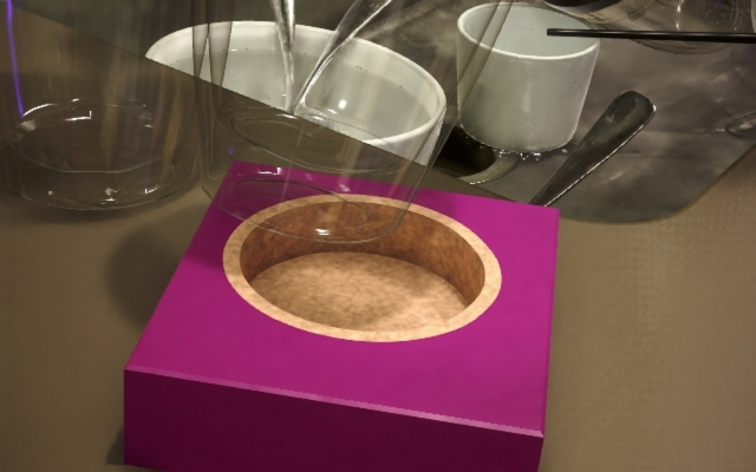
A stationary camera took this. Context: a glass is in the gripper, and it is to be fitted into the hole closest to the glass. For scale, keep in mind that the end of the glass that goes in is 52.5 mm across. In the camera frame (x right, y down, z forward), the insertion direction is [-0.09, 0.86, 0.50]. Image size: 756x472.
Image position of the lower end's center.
[297, 207]
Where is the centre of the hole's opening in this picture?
[362, 262]
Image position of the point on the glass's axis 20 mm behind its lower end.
[316, 126]
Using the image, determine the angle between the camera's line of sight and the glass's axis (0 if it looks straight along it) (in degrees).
71
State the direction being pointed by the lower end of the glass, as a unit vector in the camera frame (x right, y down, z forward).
[-0.24, 0.91, 0.34]
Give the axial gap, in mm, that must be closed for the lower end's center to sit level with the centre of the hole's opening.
5.8 mm
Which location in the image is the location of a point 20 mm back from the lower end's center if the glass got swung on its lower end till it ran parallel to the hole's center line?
[303, 130]
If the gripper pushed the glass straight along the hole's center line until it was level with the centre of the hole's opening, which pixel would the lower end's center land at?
[296, 229]
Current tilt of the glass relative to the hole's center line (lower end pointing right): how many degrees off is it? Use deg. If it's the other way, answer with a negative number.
-8
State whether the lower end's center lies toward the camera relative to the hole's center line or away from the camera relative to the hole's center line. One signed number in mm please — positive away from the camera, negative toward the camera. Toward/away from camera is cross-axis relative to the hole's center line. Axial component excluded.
+11.9
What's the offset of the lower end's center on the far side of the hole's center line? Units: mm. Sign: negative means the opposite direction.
+11.9
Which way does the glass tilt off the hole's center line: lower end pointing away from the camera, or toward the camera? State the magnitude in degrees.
10° toward
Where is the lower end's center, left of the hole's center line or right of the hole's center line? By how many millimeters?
15.9 mm left
